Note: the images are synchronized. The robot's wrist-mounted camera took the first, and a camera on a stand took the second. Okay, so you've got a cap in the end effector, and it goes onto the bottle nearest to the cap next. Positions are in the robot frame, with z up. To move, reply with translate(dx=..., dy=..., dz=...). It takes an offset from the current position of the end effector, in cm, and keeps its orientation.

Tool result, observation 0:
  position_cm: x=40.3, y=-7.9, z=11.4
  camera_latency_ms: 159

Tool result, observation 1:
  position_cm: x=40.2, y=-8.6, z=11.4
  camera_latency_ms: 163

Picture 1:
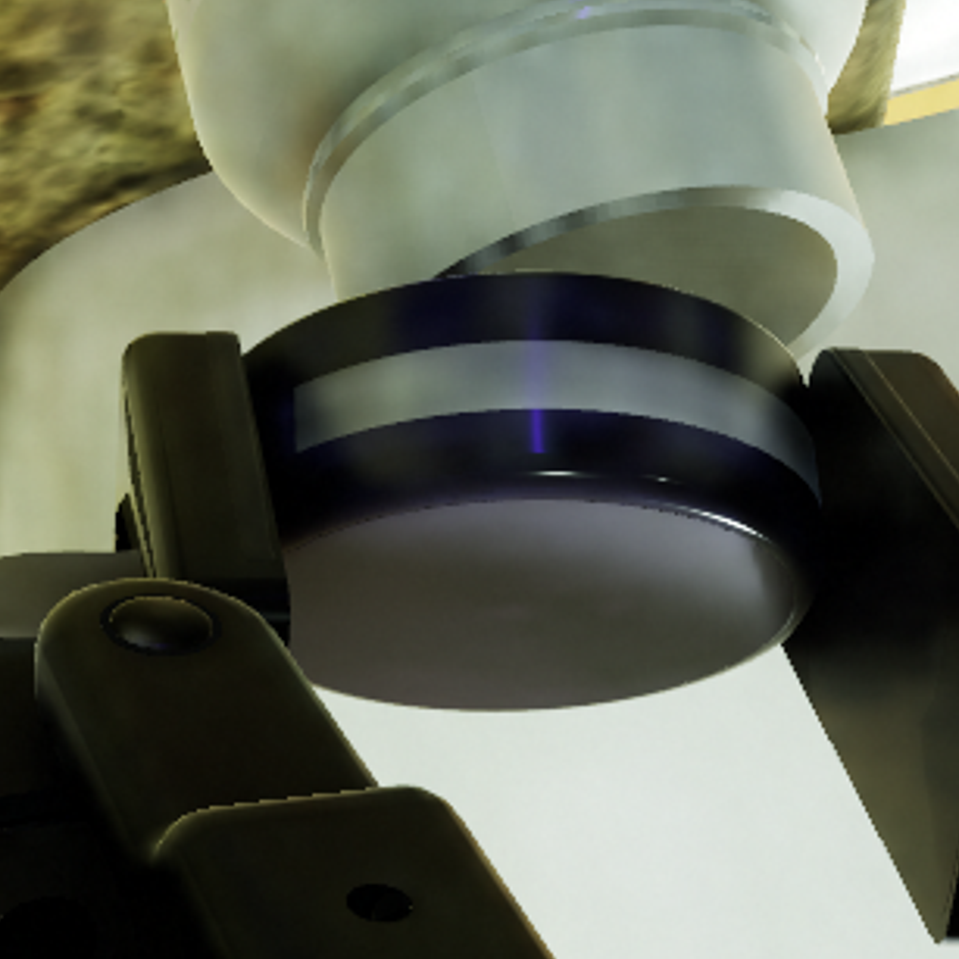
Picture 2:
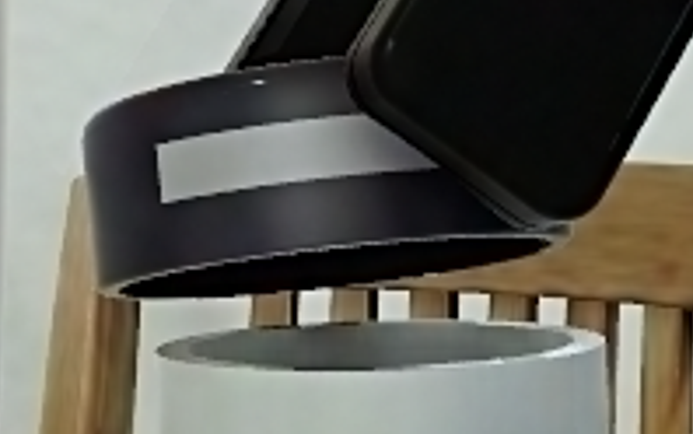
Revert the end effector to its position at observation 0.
translate(dx=0.1, dy=0.7, dz=0.0)
